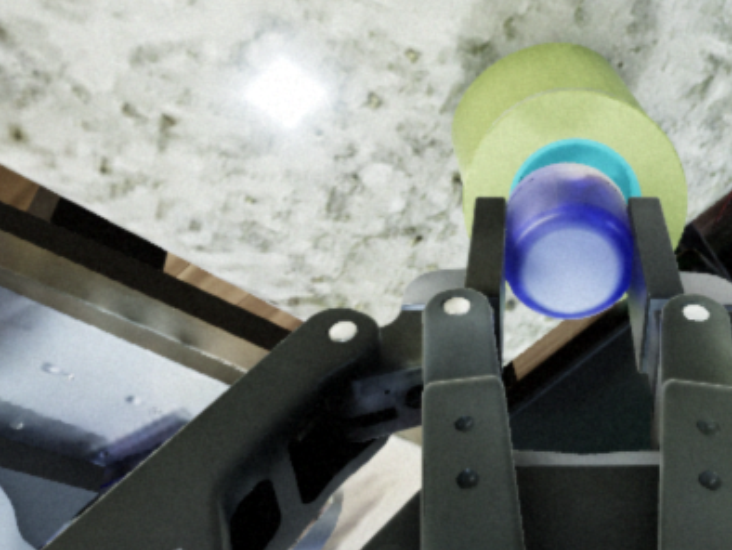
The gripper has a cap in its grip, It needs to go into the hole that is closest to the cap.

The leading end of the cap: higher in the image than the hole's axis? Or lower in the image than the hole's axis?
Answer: higher
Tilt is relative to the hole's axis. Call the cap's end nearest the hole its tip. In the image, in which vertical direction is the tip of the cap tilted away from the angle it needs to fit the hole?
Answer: Up
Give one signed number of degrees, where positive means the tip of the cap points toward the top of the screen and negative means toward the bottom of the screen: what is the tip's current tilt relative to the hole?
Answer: 14
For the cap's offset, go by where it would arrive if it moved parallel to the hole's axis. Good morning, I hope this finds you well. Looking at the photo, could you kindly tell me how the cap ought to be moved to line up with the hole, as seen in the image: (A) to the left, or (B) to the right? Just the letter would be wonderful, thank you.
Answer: B
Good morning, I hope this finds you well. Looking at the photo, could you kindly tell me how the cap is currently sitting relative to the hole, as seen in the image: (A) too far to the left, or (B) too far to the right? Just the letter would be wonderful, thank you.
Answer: A
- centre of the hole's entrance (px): [575, 204]
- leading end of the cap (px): [565, 219]
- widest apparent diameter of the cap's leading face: 124 px
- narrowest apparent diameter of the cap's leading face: 109 px
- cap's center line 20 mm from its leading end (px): [569, 261]
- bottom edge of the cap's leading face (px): [564, 272]
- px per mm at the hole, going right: 3.5
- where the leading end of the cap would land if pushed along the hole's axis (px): [562, 194]
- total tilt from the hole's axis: 14°
